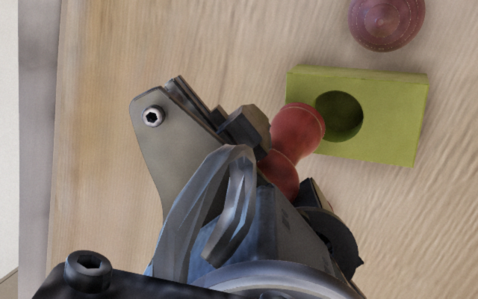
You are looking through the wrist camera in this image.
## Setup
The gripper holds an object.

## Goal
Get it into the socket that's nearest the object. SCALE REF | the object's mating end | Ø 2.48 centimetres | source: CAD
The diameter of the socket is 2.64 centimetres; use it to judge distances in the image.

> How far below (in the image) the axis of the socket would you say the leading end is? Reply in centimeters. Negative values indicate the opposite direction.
0.25
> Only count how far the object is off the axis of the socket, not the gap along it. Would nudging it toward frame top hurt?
No
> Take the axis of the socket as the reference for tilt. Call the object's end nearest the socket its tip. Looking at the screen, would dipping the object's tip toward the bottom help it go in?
Yes
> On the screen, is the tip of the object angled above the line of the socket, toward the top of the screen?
Yes
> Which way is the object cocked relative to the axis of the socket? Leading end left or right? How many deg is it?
5 degrees right
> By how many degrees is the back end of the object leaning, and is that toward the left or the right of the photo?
5°, toward the left.
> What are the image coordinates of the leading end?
(300, 124)
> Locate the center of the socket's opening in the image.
(335, 117)
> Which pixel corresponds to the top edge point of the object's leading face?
(300, 101)
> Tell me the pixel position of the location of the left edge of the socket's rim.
(308, 114)
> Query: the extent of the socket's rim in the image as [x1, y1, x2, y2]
[308, 90, 363, 142]
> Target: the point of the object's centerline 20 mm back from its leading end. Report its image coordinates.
(286, 145)
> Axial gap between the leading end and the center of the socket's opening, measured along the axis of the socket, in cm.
0.99 cm
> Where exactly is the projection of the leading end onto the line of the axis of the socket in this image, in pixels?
(332, 123)
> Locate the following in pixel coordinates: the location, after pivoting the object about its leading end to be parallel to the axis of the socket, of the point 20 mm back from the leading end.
(290, 138)
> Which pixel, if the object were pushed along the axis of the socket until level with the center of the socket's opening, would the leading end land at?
(305, 118)
